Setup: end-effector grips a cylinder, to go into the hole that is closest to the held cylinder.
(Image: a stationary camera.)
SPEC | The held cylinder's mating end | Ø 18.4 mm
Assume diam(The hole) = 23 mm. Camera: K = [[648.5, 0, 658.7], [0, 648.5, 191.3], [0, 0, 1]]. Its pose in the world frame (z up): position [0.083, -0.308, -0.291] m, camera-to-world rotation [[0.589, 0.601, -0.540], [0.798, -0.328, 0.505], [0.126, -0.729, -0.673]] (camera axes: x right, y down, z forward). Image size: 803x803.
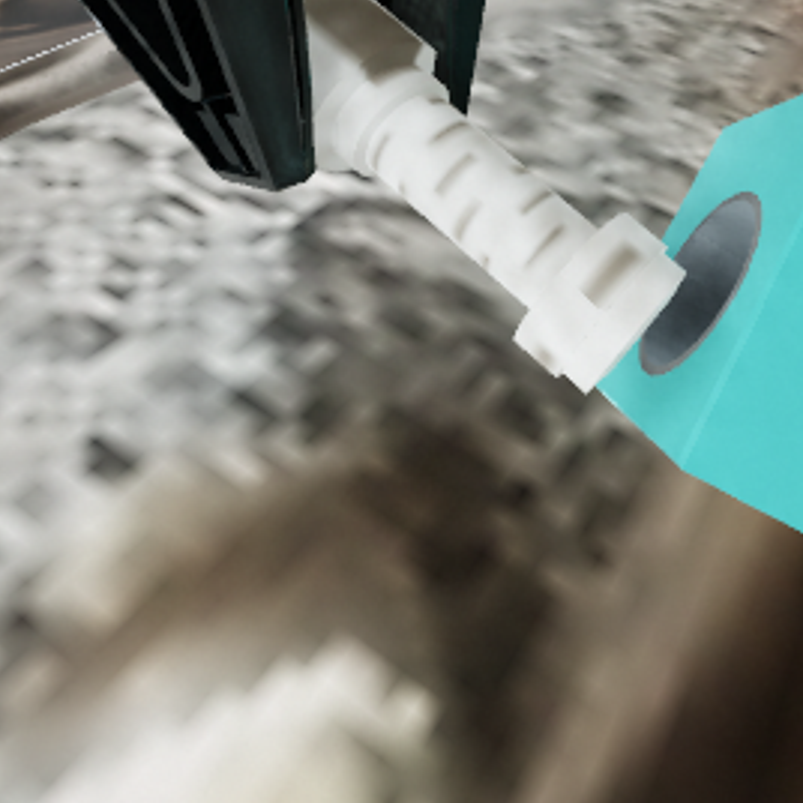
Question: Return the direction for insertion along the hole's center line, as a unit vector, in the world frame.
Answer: [0.68, 0.60, -0.43]
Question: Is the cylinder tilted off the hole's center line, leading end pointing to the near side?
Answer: yes
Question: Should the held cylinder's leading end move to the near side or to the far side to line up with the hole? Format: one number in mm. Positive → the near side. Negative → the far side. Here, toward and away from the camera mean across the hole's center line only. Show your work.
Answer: Leading end at [640, 334], hole at [696, 279]
Gap along the axis ≈ 5.0 mm
Pushed straight in, it lands at [677, 355]
Its miss has a component of 20.8 px to the near side
Scale that way ≈ 3.01 px/mm
Offset = 20.8 / 3.01 = 6.9 mm
So: -6.9
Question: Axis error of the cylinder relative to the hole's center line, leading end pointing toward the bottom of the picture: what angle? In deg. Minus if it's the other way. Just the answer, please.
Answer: 10
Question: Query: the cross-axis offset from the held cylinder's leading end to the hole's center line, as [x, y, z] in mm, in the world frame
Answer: [-7.2, 8.5, 0.5]
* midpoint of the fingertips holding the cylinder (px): [358, 131]
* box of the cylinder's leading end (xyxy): [589, 275, 689, 396]
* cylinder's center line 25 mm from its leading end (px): [475, 191]
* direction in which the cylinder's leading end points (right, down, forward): [0.77, 0.63, -0.12]
